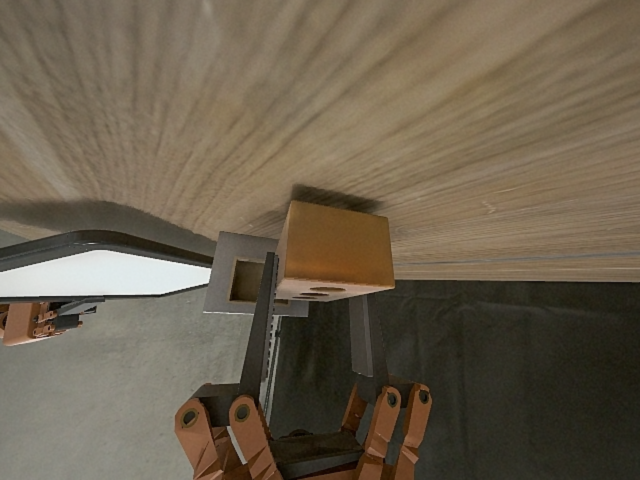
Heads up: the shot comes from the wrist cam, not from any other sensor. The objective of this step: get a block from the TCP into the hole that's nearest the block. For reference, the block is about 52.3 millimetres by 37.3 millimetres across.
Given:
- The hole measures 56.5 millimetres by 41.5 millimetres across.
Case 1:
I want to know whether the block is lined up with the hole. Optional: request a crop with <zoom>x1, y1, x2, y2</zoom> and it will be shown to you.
<zoom>170, 200, 360, 390</zoom>
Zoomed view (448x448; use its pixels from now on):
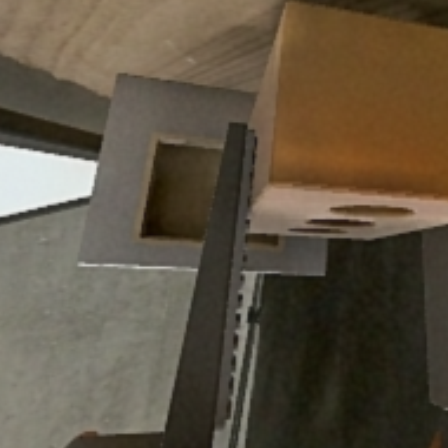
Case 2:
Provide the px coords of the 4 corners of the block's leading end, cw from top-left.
(245, 132), (372, 146), (371, 239), (233, 232)
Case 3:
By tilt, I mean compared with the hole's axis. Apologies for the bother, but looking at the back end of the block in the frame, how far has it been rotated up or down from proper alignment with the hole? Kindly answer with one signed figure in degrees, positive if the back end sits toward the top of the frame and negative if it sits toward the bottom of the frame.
+7°
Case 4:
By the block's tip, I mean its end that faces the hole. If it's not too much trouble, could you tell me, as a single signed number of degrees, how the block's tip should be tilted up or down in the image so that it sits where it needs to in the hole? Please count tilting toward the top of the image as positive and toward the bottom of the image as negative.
+7°
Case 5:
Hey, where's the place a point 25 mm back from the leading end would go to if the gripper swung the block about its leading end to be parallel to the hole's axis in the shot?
(323, 183)
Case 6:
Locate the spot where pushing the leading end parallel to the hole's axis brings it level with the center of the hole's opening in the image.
(293, 188)
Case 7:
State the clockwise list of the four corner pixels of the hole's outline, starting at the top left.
(157, 137), (288, 152), (277, 246), (139, 238)
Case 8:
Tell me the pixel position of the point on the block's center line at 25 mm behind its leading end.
(323, 174)
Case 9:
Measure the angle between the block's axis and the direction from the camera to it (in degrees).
15
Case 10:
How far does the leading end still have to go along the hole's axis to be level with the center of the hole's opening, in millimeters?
Hard to tell when looking along the axis: about 22 to 44 mm. A side view would settle it.
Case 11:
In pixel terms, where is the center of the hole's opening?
(218, 192)
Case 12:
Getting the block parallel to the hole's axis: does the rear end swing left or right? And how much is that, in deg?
0°
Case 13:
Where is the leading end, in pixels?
(308, 186)
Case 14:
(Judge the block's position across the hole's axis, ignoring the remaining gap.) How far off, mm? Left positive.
-32.5 mm
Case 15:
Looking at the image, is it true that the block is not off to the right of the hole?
No
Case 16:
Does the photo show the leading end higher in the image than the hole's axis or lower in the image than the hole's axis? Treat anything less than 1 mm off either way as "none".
higher
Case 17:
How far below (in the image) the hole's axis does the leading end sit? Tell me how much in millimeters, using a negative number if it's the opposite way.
-2.0
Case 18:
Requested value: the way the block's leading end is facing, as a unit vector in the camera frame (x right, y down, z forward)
[-0.29, 0.34, 0.90]
